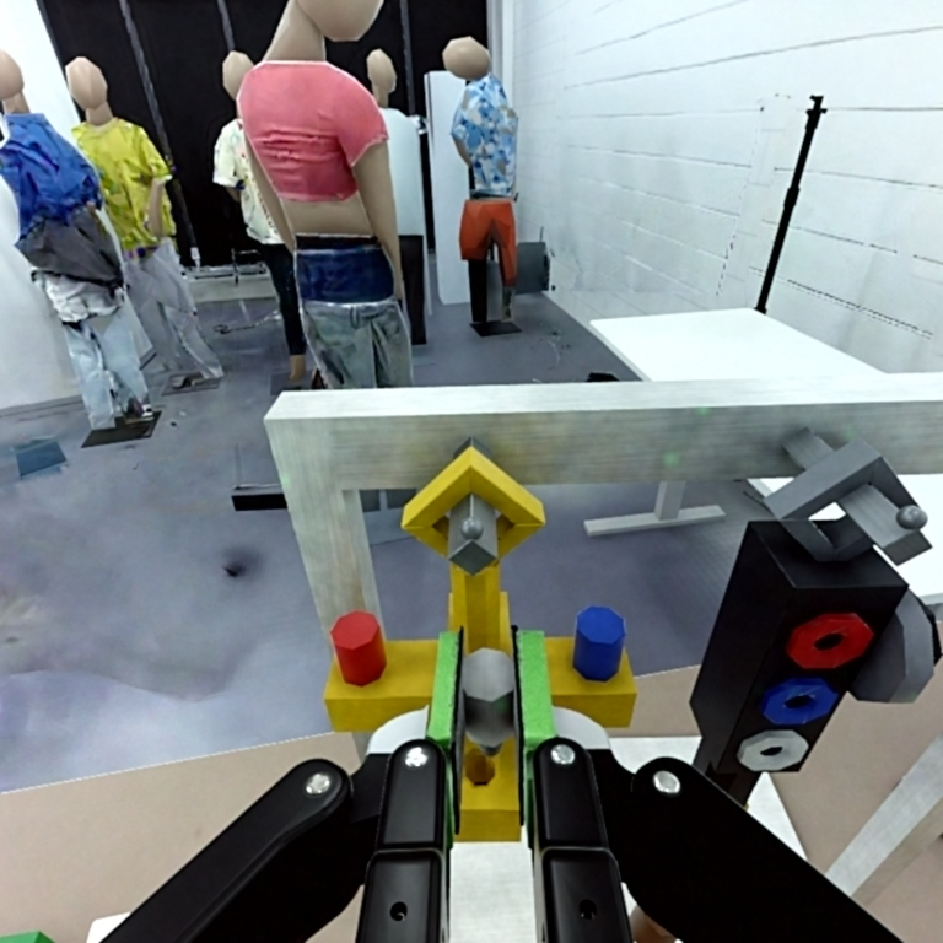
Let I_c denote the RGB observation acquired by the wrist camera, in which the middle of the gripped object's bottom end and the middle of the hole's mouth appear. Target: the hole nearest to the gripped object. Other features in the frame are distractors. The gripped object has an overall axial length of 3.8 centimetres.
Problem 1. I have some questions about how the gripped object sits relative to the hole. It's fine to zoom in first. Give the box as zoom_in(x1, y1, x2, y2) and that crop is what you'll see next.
zoom_in(420, 700, 550, 830)
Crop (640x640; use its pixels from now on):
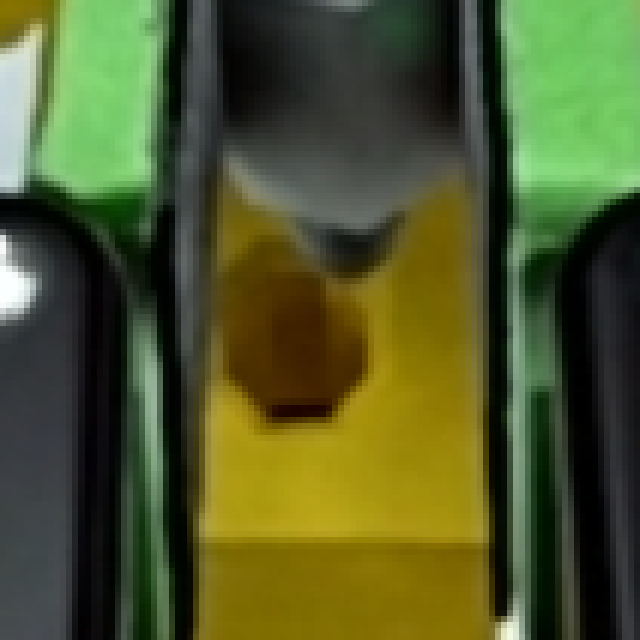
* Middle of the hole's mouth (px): (296, 332)
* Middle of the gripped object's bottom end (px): (348, 257)
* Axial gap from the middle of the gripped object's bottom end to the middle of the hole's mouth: 3 mm
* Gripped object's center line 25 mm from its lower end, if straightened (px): (342, 19)
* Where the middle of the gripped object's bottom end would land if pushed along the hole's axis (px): (348, 286)

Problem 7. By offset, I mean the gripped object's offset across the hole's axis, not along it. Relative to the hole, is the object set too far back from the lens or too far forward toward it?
Too far back from the lens, 3 mm.

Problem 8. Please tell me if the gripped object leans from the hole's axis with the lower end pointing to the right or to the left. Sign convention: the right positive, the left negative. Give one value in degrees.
1

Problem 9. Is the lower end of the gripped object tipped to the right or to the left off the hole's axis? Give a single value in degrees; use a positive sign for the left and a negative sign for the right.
-1
